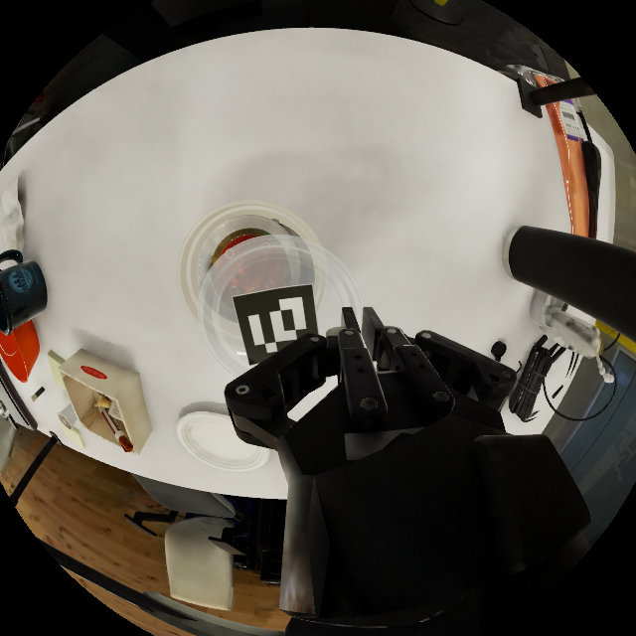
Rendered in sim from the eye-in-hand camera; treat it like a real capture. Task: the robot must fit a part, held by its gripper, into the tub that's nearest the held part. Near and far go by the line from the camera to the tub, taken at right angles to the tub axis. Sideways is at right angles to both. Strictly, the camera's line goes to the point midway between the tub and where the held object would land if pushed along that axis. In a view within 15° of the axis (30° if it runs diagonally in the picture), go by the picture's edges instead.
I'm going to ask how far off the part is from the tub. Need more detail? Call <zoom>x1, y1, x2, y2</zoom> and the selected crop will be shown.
<zoom>160, 100, 490, 430</zoom>
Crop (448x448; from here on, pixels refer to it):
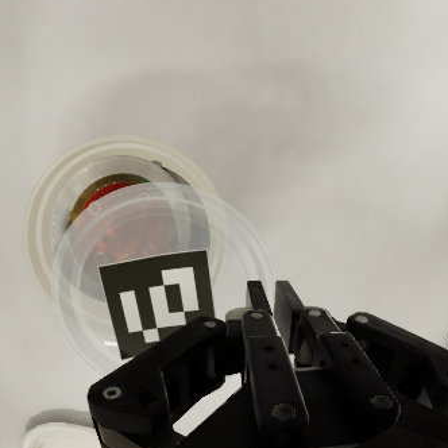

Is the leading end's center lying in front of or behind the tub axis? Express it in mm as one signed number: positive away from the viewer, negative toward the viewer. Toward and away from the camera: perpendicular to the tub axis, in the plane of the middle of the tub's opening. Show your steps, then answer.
Leading end at (161, 297), tub at (119, 246)
Gap along the axis ≈ 3.5 mm
Pushed straight in, it lands at (162, 295)
Its miss has a component of 23.4 px away from the viewer
Scale that way ≈ 1.76 px/mm
Offset = 23.4 / 1.76 = 13.3 mm
So: 13.3
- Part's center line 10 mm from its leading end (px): (159, 305)
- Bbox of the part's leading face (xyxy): [69, 198, 259, 377]
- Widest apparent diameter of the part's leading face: 191 px
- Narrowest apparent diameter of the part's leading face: 176 px
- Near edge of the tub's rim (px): (168, 151)
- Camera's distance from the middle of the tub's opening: 17.6 cm
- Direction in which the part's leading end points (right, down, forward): [-0.04, -0.38, 0.92]
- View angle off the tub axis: 20 degrees
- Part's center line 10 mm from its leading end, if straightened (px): (159, 305)
